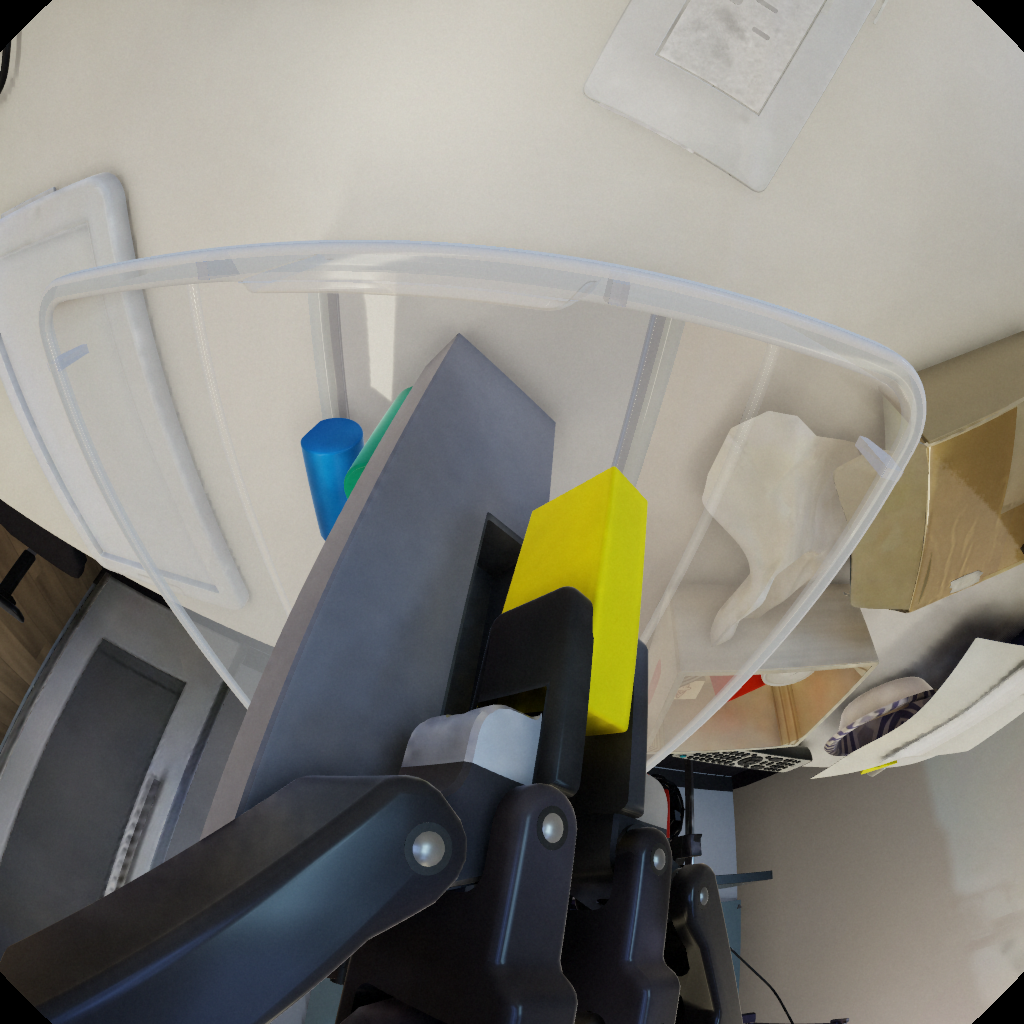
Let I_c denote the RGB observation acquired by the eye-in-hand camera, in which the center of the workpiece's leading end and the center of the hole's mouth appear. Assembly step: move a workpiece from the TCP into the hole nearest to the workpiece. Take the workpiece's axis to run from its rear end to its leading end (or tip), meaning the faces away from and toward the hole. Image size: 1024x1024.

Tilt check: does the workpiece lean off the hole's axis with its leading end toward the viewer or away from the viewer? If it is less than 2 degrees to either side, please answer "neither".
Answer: away

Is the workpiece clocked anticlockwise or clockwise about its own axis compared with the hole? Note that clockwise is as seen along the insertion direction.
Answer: clockwise

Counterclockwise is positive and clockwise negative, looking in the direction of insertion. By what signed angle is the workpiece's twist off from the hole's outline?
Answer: -1.9°
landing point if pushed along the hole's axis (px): (502, 626)
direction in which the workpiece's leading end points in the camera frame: [-0.67, 0.38, 0.64]
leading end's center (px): (525, 615)

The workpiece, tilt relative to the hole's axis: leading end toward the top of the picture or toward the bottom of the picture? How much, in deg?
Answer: up, 5.0 degrees
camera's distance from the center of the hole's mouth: 11.7 cm

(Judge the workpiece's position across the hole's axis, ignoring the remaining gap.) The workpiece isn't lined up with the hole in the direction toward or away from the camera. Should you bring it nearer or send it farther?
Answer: Nearer

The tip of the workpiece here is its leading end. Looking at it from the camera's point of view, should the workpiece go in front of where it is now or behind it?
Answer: front
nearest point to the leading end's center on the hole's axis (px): (518, 617)
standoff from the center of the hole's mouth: 8.1 mm
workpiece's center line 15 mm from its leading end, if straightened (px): (574, 592)
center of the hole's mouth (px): (495, 628)
